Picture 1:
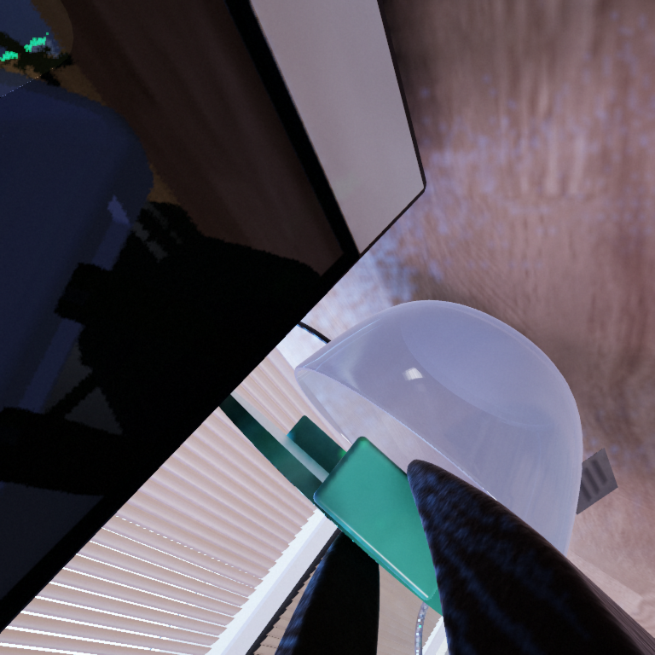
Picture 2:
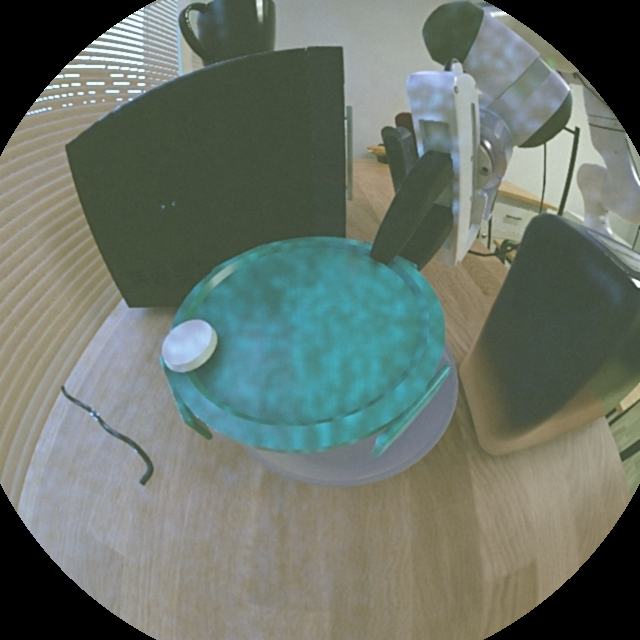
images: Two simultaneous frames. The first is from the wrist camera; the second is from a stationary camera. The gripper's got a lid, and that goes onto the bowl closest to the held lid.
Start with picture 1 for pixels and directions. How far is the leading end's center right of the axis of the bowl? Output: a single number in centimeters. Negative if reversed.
-2.16
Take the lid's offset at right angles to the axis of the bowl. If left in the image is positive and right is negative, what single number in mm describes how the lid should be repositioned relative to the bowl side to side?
-21.6 mm
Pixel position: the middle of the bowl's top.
x=401, y=466
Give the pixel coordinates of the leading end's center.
x=355, y=450
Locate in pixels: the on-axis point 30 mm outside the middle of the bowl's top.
x=362, y=520
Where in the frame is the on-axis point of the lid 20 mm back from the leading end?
x=328, y=484
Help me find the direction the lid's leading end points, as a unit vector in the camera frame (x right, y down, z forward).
[0.65, -0.72, 0.26]
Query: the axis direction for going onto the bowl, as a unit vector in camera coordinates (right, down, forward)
[0.65, -0.70, 0.31]
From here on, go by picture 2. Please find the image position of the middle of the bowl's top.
x=338, y=357
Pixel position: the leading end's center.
x=304, y=333
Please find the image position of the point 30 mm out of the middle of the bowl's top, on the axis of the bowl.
x=338, y=318
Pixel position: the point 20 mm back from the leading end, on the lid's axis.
x=300, y=308
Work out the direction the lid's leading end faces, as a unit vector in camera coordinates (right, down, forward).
[0.07, 0.70, 0.71]
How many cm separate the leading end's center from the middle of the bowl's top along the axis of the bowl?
0.81 cm
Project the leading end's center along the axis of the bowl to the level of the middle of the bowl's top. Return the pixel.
x=305, y=343
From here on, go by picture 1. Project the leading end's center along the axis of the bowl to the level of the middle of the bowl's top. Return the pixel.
x=365, y=436
